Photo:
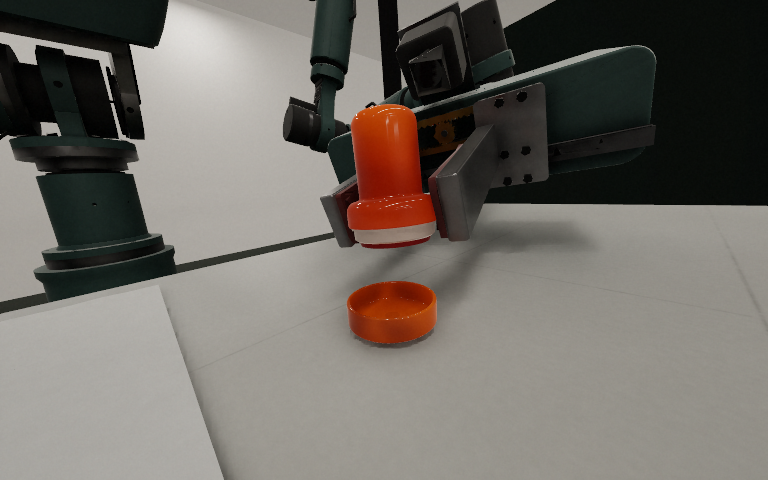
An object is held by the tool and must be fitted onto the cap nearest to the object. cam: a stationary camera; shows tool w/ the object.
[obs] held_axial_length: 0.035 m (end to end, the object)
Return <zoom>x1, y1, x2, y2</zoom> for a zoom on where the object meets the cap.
<zoom>270, 0, 650, 380</zoom>
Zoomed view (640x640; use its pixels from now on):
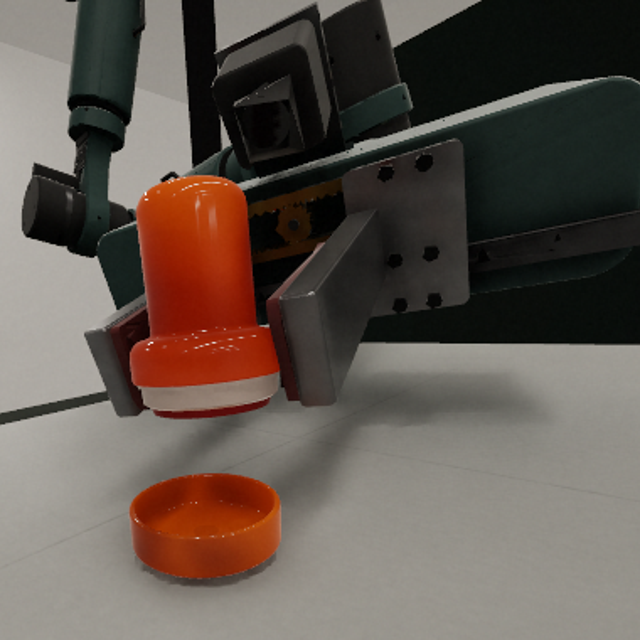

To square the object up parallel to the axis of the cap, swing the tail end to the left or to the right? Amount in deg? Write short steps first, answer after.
Lower end at (211, 405)
30 mm back along its center line: (192, 224)
If it were straight, that would be at (199, 221)
The difference has a component of 6.8 px to the left
At about 6.25 px/mm, that's 6.8 / 6.25 = 1.1 mm
Its tail end leans asin(1.1 / 30) = 2° that way, so its lower end points to the right
Answer: Right, 2°

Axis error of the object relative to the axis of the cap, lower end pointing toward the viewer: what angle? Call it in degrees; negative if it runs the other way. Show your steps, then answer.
If it were straight, the object would be seen about 77° from end-on
It's seen about 80° from end-on
Its tail end leans 80 - 77 = 3° away from the viewer, so its lower end points toward the viewer
Answer: 3

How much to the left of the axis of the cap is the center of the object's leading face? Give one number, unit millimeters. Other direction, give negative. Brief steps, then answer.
Lower end at (211, 405), cap at (203, 499)
Gap along the axis ≈ 14.9 mm
Pushed straight on, it lands at (216, 486)
Its miss has a component of 13.4 px to the right
Scale that way ≈ 5.75 px/mm
Offset = 13.4 / 5.75 = 2.3 mm
Answer: -2.3

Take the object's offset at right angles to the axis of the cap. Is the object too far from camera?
Yes
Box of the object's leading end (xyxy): [147, 394, 275, 420]
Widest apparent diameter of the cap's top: 152 px
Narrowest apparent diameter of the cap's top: 64 px
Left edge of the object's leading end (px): (148, 412)
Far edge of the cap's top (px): (203, 472)
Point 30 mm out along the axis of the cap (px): (191, 319)
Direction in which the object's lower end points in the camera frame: [0.11, 0.98, 0.17]
